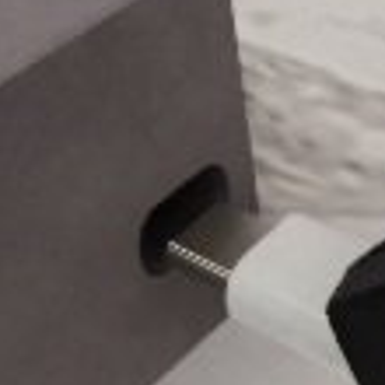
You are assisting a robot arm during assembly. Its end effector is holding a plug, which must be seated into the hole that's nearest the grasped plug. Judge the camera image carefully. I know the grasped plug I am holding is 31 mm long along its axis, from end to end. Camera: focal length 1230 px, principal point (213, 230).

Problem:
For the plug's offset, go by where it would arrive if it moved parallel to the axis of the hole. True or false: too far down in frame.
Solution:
True

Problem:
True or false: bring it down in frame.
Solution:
False

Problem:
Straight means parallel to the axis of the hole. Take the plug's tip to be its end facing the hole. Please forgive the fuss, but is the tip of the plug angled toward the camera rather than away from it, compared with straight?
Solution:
Yes

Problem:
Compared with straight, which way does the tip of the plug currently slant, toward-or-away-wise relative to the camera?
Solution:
Toward the camera

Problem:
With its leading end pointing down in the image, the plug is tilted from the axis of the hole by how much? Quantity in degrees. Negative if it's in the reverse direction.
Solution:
-4

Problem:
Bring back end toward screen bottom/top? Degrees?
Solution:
Toward screen top, 4°
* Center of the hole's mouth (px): (186, 220)
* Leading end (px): (194, 231)
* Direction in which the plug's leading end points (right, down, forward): [-0.79, -0.36, 0.49]
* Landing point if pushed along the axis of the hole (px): (186, 228)
